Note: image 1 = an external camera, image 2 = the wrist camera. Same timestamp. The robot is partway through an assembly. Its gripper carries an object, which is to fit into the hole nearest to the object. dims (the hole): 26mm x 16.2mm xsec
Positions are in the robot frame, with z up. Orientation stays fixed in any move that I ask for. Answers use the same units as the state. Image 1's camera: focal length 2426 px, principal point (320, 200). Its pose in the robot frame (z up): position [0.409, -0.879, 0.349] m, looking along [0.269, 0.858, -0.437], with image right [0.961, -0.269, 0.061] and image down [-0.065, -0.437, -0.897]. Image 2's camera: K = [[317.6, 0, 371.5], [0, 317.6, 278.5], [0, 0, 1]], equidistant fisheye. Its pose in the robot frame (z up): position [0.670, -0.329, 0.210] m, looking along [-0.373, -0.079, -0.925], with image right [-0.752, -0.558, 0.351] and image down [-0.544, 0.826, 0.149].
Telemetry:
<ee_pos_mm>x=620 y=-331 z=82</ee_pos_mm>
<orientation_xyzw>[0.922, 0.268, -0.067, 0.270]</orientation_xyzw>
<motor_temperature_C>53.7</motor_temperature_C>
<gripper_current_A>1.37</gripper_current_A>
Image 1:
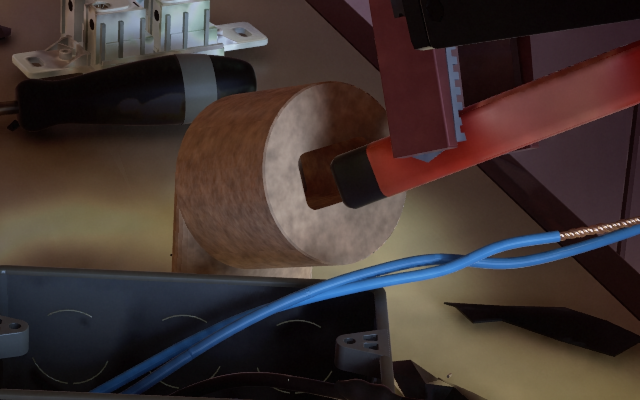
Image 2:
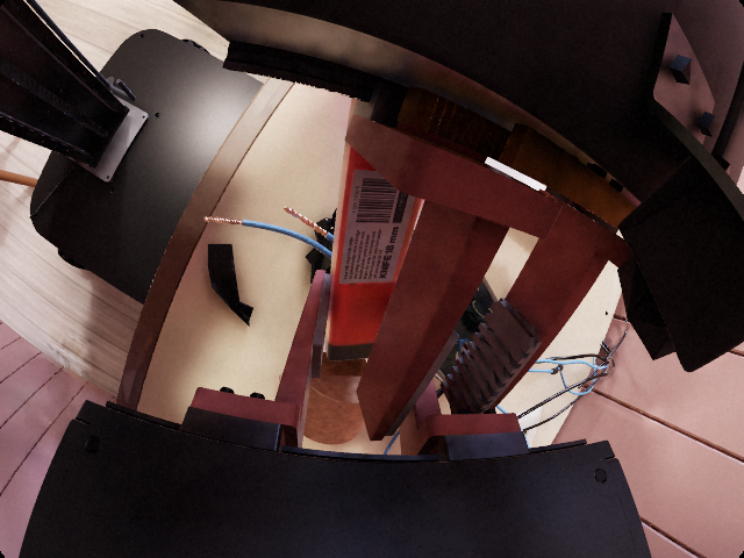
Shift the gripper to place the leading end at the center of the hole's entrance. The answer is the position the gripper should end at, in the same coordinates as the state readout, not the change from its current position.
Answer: x=616 y=-322 z=80
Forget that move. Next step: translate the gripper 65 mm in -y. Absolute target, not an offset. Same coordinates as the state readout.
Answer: x=620 y=-396 z=82
